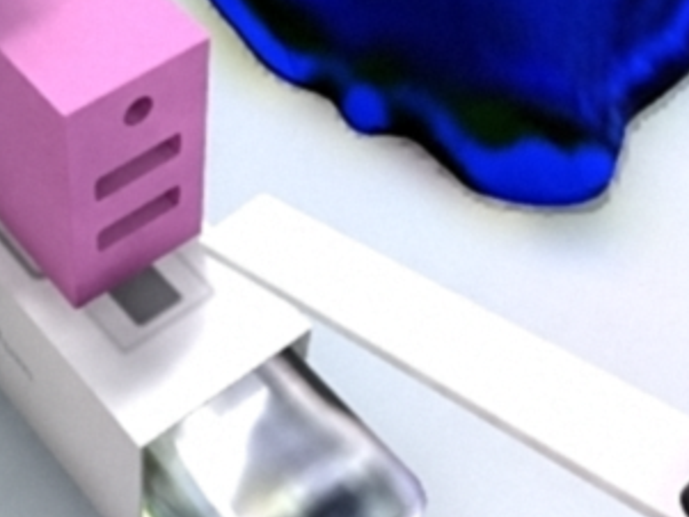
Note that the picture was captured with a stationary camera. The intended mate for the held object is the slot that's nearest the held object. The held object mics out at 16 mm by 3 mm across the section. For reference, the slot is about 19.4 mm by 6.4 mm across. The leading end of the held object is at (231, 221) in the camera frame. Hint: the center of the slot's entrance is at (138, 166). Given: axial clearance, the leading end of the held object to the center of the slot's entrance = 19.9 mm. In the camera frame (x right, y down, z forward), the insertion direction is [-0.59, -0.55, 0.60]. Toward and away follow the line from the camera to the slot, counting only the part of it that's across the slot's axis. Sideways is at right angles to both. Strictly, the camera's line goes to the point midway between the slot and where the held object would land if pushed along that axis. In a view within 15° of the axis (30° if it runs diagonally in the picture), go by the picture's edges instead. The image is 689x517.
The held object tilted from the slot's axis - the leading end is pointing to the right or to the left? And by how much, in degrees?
12° left

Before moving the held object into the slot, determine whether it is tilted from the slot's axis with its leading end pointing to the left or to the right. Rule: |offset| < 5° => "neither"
left

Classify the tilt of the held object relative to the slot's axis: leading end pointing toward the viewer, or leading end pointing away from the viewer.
away

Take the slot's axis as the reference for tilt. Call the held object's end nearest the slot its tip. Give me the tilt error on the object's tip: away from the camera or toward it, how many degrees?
Away from the camera, 14°

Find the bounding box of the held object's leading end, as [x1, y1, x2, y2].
[196, 191, 266, 252]

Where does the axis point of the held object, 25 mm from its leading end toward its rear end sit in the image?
(338, 281)

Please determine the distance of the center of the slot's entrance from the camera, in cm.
25.3 cm

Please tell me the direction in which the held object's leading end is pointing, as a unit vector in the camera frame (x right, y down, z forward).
[-0.61, -0.26, 0.75]

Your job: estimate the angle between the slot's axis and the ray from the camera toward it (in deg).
59

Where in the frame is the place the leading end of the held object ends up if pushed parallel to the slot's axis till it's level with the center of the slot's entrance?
(161, 151)

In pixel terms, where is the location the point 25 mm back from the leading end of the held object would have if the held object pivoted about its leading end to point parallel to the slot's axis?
(331, 320)
